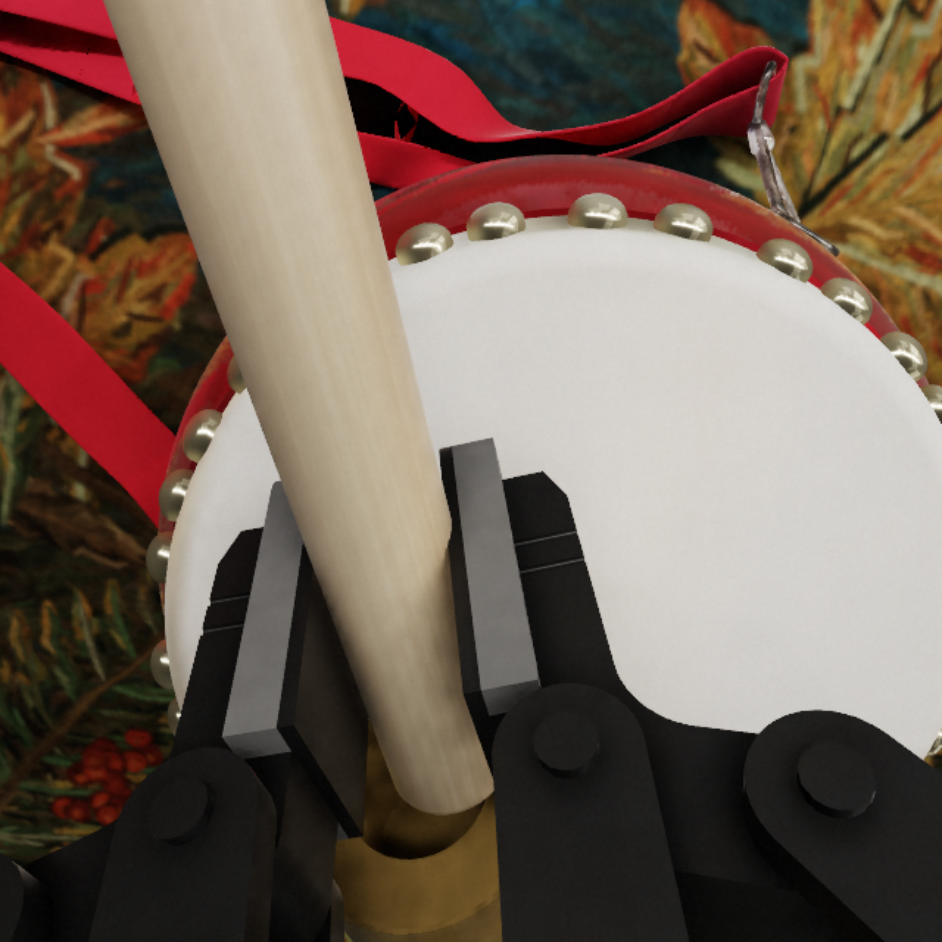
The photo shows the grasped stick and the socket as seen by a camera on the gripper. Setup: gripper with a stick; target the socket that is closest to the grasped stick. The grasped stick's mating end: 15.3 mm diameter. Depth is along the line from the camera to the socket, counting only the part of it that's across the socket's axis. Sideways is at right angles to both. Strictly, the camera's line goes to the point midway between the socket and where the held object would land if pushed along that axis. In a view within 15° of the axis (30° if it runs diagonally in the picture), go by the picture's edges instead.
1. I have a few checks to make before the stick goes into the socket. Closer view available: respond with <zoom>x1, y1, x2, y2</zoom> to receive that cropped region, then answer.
<zoom>210, 412, 740, 942</zoom>
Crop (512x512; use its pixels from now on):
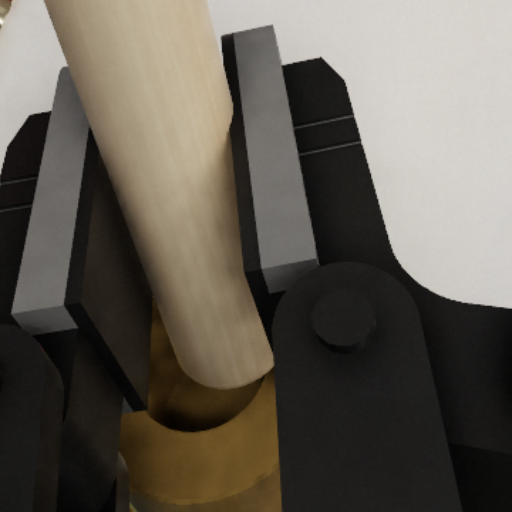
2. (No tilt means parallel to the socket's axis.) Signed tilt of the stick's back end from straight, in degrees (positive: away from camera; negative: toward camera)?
+12.2°
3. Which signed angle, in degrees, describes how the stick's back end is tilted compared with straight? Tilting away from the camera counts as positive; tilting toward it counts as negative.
+12.2°
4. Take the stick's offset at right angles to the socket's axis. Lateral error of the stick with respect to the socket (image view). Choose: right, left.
Right
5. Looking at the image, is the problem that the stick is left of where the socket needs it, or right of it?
It's right of it.
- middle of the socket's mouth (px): (199, 360)
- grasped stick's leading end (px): (233, 345)
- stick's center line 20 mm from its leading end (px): (199, 233)
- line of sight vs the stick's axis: 42.4°
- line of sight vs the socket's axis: 30.1°
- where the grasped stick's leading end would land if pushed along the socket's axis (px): (237, 354)
